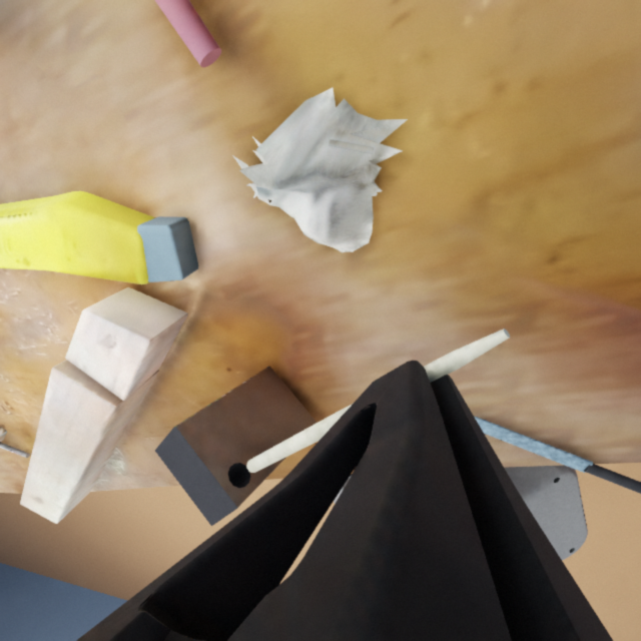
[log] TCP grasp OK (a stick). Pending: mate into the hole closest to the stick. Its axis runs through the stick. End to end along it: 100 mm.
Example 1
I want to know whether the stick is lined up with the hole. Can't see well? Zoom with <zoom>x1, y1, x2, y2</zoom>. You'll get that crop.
<zoom>200, 390, 310, 500</zoom>
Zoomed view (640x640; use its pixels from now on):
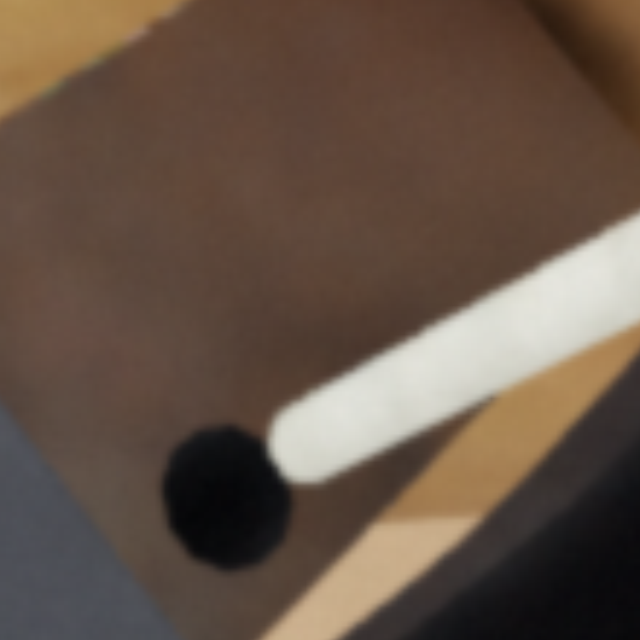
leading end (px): (303, 443)
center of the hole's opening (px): (228, 496)
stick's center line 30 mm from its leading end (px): (580, 297)
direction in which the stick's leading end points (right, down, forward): [-0.61, 0.50, 0.62]
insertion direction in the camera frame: [-0.58, 0.60, 0.55]
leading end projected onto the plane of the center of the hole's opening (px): (233, 499)
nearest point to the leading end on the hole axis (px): (298, 440)
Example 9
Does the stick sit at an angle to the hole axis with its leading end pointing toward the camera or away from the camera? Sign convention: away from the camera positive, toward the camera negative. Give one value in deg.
3
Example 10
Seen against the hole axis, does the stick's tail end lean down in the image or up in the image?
down
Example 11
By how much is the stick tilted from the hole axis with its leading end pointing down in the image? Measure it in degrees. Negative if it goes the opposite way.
-6
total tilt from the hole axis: 7°
